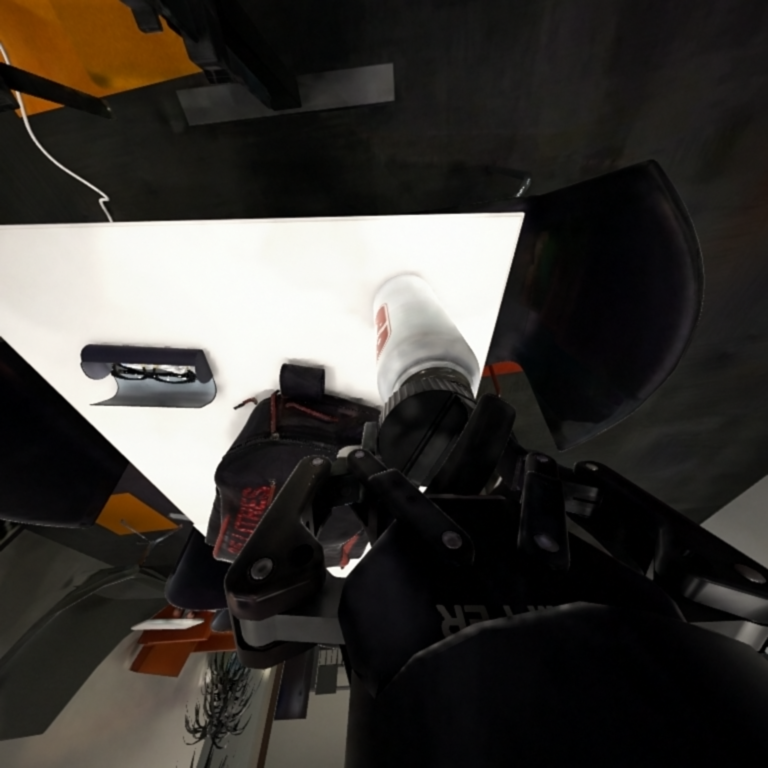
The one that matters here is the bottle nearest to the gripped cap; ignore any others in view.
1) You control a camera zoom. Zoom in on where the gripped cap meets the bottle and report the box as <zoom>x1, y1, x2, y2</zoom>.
<zoom>290, 310, 570, 590</zoom>
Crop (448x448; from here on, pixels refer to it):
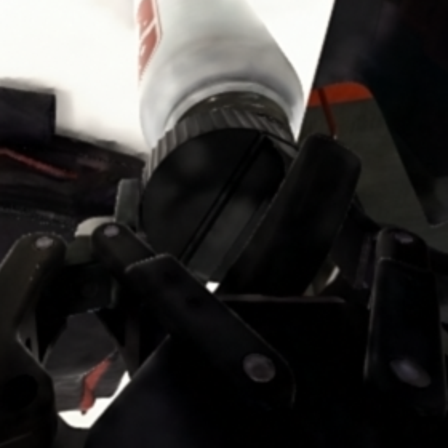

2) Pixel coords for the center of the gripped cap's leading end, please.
[221, 182]

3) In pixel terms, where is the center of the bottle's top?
[235, 160]

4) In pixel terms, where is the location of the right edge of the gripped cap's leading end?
[299, 160]

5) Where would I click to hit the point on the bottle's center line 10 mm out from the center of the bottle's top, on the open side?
[240, 174]

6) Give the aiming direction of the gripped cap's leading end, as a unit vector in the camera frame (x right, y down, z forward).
[0.00, -0.34, 0.94]

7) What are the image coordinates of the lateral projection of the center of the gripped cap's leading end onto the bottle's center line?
[244, 189]

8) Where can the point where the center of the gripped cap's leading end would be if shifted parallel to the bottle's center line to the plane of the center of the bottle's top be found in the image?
[213, 152]

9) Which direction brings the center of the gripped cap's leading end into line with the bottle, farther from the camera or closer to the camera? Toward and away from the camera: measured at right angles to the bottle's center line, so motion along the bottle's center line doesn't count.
Farther

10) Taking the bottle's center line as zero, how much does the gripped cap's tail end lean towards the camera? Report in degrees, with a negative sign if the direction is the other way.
17

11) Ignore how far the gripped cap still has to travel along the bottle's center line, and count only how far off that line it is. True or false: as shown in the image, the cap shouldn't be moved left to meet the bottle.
True

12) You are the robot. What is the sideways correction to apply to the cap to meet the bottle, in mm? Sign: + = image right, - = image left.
+9 mm
